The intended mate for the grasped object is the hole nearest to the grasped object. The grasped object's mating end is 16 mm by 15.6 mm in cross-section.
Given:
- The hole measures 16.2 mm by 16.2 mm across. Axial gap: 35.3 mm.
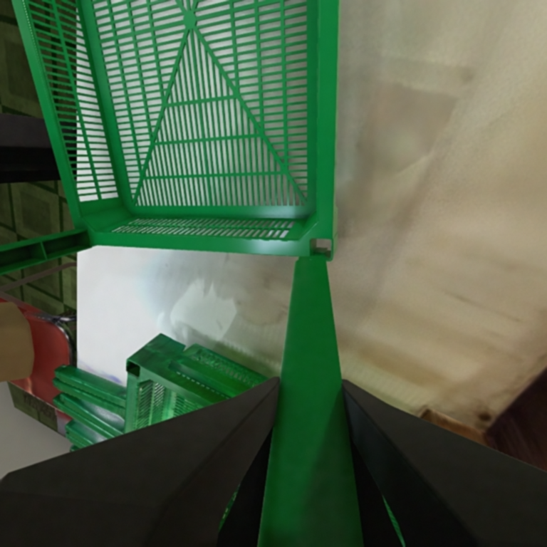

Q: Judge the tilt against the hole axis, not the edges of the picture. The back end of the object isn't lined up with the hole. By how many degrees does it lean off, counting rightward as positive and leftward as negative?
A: +12.1°

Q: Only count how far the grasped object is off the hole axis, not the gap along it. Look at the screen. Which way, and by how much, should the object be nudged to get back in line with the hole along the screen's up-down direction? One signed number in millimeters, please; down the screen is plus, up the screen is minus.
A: -2.5 mm

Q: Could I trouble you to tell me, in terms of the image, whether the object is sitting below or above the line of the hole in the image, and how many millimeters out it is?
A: Below, 2.5 mm

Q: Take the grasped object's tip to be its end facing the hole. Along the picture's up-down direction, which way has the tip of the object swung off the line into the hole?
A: Upward

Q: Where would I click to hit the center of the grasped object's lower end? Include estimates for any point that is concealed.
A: (310, 266)

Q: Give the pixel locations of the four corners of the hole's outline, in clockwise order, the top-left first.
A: (310, 238), (331, 239), (330, 259), (310, 258)

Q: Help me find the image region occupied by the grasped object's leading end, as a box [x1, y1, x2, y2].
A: [298, 255, 322, 277]

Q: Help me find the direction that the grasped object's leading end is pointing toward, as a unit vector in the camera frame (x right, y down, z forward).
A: [0.11, -0.40, 0.91]

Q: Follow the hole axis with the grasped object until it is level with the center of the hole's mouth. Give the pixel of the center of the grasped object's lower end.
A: (320, 252)

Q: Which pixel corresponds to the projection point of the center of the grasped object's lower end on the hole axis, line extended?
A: (310, 263)
